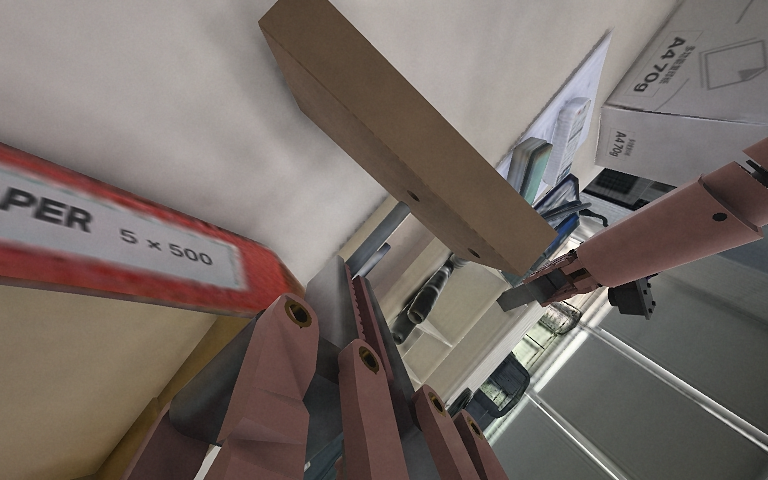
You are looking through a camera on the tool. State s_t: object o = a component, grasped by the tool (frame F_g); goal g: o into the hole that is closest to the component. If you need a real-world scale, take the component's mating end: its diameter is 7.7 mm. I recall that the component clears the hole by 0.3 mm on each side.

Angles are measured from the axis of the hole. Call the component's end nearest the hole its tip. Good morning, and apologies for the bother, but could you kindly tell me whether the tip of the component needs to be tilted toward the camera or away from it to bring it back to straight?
Toward
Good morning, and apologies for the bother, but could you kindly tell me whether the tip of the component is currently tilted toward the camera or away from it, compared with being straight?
Away
